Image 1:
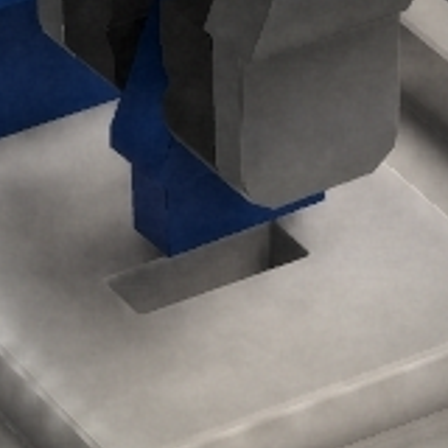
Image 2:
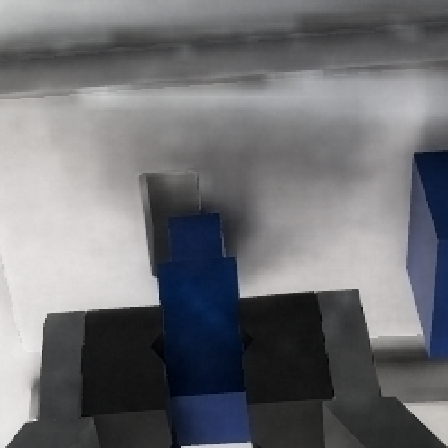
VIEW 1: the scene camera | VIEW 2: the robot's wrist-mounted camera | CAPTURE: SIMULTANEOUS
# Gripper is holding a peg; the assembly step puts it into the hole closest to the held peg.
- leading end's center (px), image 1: [229, 213]
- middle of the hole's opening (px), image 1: [206, 266]
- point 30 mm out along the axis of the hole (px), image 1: [197, 7]
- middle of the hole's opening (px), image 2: [173, 226]
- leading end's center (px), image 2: [201, 263]
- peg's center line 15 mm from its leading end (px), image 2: [207, 351]
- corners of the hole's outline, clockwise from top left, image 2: [138, 174], [196, 170], [206, 275], [152, 278]
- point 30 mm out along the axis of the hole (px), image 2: [178, 410]
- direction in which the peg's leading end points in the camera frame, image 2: [0.04, -0.61, 0.79]
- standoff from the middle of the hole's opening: 2.7 mm
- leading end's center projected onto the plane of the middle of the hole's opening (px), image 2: [200, 249]
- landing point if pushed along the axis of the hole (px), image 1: [230, 236]
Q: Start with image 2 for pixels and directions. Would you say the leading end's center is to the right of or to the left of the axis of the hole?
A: right
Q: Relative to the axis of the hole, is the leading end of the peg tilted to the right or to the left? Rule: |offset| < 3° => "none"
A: none
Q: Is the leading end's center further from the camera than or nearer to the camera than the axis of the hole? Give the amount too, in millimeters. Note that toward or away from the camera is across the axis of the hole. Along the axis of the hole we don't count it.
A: 4.5 mm further
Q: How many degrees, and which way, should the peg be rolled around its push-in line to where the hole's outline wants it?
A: 2° clockwise.
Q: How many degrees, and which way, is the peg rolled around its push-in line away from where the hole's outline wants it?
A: 2° counterclockwise.
